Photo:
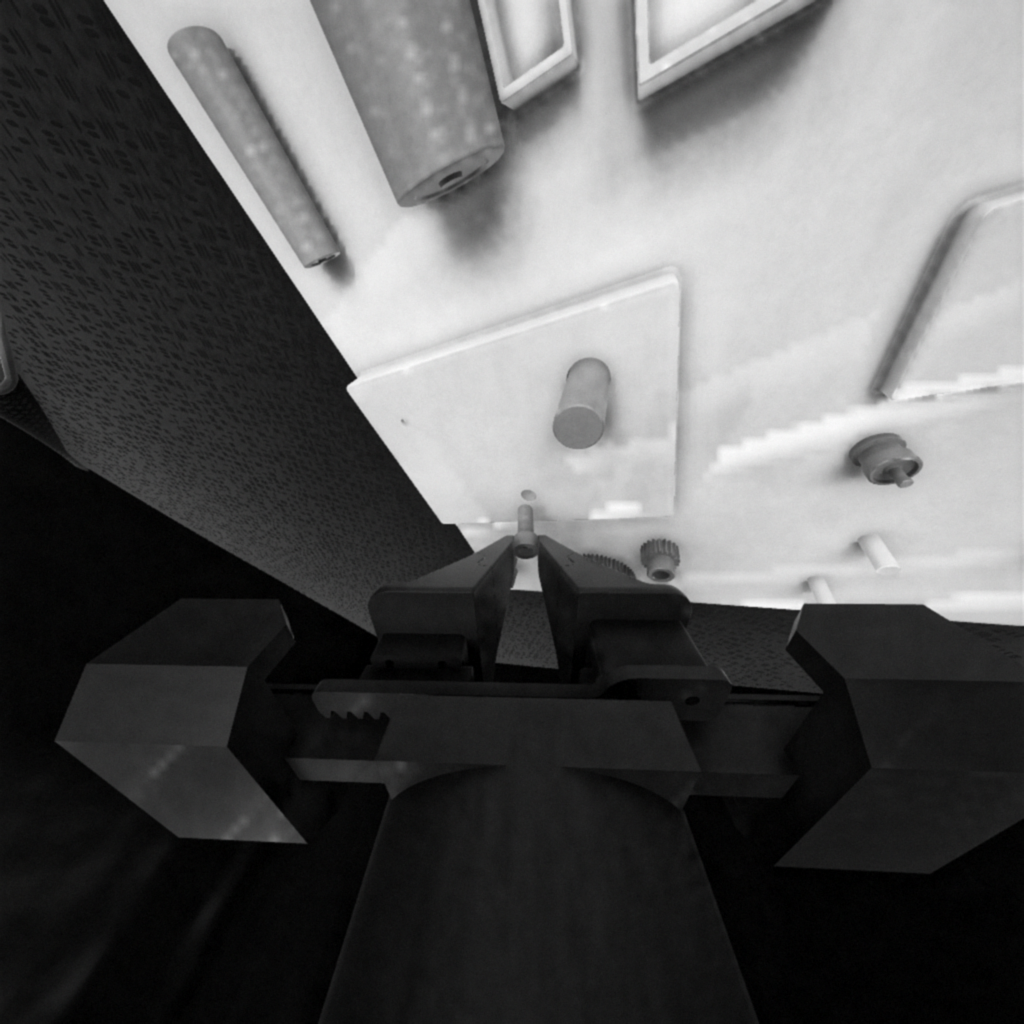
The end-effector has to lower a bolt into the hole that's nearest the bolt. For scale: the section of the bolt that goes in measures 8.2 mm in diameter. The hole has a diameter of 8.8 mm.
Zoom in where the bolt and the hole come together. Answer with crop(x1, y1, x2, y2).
crop(460, 450, 570, 560)
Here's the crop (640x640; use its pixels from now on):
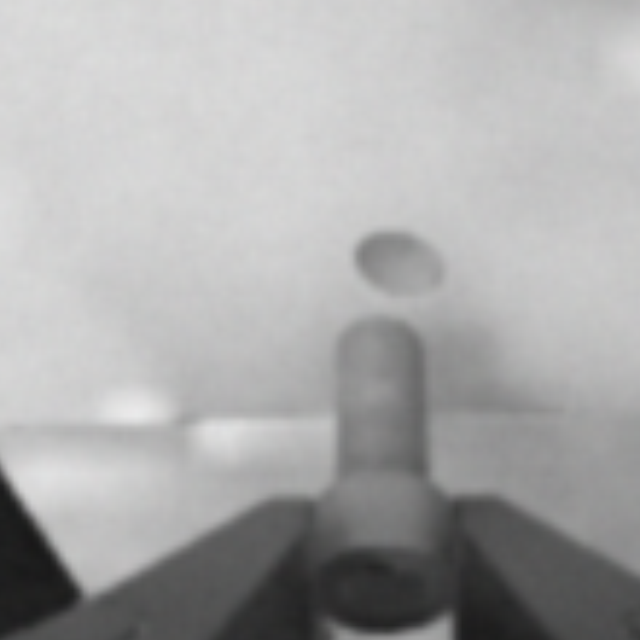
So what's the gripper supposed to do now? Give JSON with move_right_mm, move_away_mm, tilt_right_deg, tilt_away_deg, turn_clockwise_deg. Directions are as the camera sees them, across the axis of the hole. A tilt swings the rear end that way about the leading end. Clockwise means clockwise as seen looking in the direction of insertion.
{"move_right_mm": -0.6, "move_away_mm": 2.2, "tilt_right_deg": -14, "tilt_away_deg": 4, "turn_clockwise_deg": 0}
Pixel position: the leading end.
(379, 346)
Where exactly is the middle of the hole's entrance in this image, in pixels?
(399, 266)
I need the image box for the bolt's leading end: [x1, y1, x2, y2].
[336, 315, 423, 376]
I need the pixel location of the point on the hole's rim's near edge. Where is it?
(409, 235)
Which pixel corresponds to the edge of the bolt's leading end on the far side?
(370, 376)
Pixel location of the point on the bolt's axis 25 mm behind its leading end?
(383, 560)
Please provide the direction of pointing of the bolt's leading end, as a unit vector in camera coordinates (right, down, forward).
[0.02, -0.73, 0.69]
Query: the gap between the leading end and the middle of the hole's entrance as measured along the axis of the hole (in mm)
12.9 mm
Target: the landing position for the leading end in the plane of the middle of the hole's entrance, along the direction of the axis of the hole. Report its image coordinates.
(410, 253)
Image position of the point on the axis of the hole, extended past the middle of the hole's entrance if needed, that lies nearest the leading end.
(368, 359)
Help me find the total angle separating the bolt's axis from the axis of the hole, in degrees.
14°
